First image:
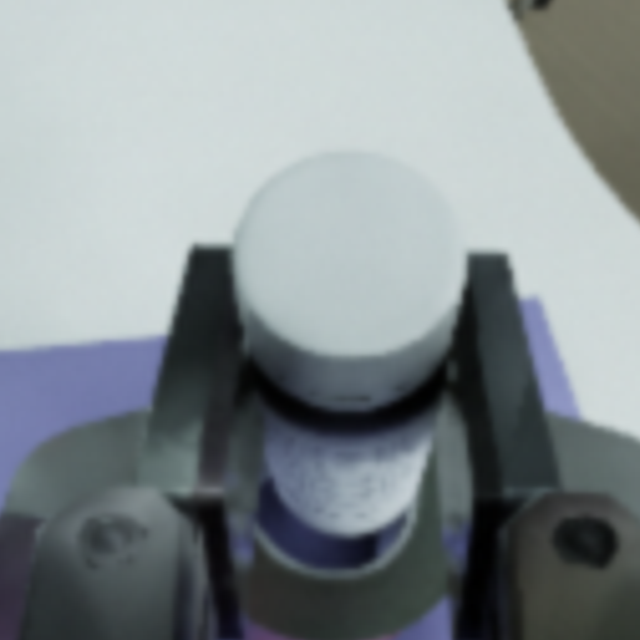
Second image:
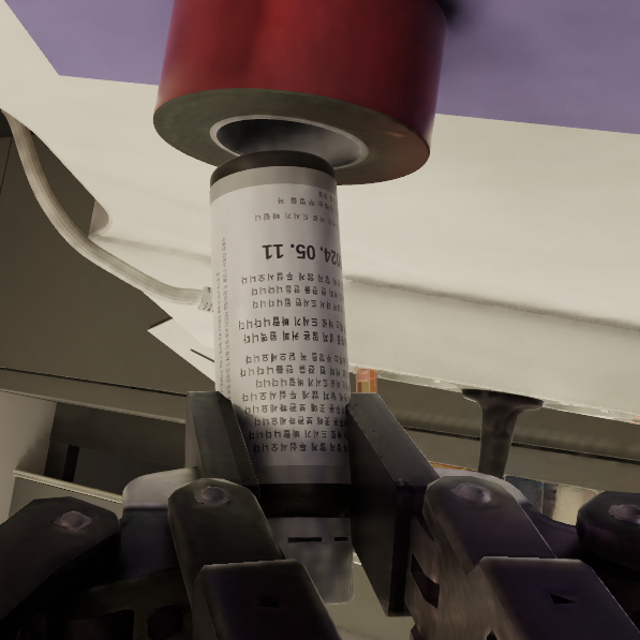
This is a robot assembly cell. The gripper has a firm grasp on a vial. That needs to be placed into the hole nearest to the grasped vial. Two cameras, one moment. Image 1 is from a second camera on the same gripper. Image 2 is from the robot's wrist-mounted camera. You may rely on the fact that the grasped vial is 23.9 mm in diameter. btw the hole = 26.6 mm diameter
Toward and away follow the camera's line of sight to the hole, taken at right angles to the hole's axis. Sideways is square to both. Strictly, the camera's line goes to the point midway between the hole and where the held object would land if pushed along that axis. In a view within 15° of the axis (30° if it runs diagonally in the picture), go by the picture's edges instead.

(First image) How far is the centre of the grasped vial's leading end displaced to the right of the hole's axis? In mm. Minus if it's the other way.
0.5
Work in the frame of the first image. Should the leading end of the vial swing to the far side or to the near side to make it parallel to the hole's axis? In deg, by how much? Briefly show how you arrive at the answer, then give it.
Leading end at [347, 467]
50 mm back along its center line: [348, 360]
If it were straight, that would be at [427, 318]
The difference has a component of 68.3 px to the near side
At about 7.38 px/mm, that's 68.3 / 7.38 = 9.3 mm
Its tail end leans asin(9.3 / 50) = 11° that way, so its leading end points to the far side
Answer: near side, 11°
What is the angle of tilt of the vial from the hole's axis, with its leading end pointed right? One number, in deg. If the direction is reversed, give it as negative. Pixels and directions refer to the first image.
7
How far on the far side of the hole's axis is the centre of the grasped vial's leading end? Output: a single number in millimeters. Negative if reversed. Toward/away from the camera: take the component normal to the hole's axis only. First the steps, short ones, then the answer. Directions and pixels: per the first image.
The first image: leading end at [347, 467], hole at [330, 491]
The second image: leading end at [271, 171], hole at [287, 145]
Let g be the gap along the axis, d the offset away from the first image's camera, and s the offset to the right in the first image
s ≈ 0.5 mm
In the first image it looks 4.8 mm out along the axis: 0.37 g + 0.93 d = 4.8
In the second image it looks 5.3 mm out along the axis: 0.95 g + 0.26 d - 0.17 s = 5.3
Solving: g = 4.8 mm, d = 3.3 mm
Answer: 3.3
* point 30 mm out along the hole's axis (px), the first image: [368, 421]
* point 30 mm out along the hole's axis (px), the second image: [262, 300]
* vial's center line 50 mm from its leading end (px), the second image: [283, 434]
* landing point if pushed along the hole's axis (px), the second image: [275, 147]
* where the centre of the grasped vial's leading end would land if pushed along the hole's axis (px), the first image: [341, 477]
